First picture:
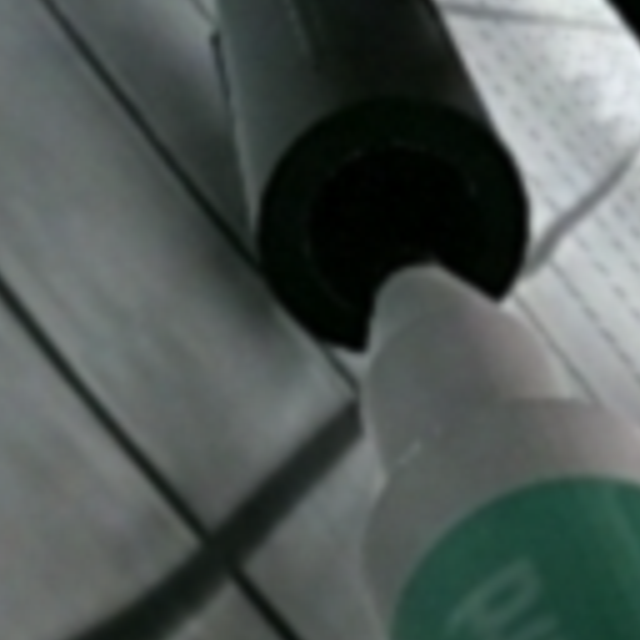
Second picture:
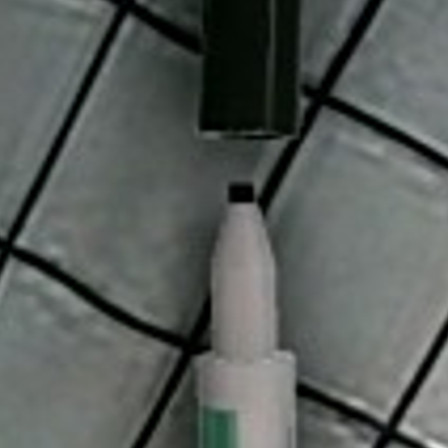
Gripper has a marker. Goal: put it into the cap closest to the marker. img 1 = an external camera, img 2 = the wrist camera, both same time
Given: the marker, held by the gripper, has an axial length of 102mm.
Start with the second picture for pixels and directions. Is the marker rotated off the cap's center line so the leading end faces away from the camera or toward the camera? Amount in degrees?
Away, 1 degree
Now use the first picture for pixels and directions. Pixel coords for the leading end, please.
[407, 279]
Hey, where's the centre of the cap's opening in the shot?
[396, 232]
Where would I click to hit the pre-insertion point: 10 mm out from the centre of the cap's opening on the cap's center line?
[423, 307]
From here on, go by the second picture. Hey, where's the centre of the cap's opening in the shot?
[248, 136]
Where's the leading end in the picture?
[241, 183]
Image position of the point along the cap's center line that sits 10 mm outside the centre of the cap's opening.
[246, 199]
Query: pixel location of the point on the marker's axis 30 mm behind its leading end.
[245, 372]
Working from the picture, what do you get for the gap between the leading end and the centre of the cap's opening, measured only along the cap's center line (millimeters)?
7.6 mm
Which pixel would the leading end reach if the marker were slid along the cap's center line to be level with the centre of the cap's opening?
[243, 136]
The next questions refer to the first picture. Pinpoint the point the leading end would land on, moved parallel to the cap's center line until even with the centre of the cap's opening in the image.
[387, 224]
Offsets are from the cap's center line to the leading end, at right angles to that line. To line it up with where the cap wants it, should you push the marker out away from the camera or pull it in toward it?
Push out
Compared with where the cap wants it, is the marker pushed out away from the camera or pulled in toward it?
Pulled in
